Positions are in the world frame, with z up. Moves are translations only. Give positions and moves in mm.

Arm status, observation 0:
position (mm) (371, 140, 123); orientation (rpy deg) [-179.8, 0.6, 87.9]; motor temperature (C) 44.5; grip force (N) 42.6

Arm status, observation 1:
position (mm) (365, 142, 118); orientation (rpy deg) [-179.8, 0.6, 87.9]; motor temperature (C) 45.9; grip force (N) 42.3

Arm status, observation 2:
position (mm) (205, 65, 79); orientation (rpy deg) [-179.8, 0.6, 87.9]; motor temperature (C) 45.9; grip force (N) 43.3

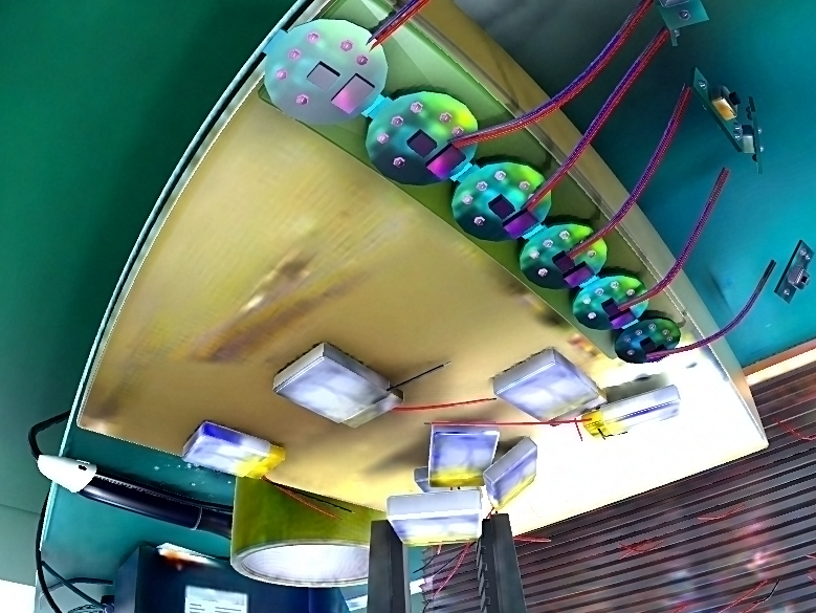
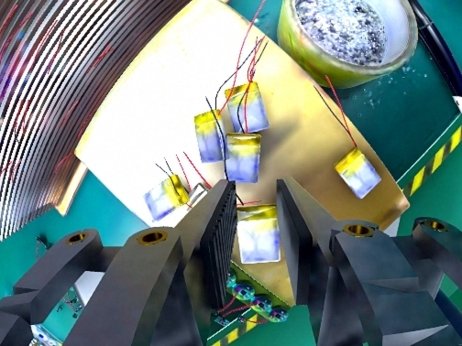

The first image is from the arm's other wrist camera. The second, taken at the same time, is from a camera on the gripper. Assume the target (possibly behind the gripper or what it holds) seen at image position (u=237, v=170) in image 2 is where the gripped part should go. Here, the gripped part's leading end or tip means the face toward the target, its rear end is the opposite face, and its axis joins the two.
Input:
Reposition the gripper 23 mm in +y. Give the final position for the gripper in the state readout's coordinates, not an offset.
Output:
(205, 88, 79)
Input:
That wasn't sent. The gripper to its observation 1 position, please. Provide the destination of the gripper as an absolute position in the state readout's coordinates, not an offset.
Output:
(365, 142, 118)
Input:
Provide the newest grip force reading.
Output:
43.3 N
